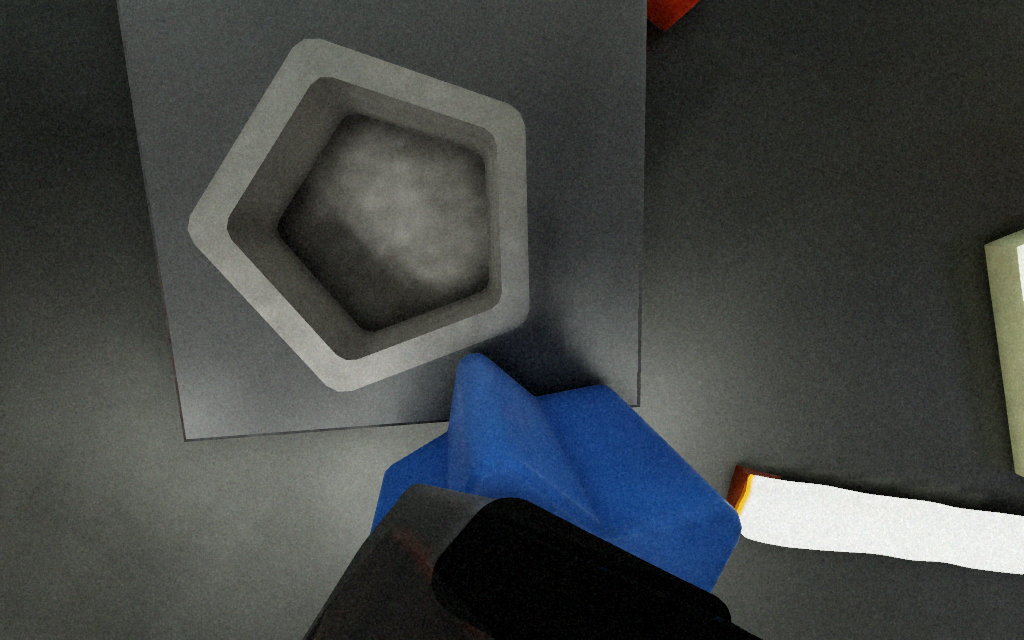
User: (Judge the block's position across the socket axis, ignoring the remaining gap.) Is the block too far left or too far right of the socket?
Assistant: right
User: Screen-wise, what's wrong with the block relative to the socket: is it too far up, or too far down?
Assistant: It's too far down on the screen.
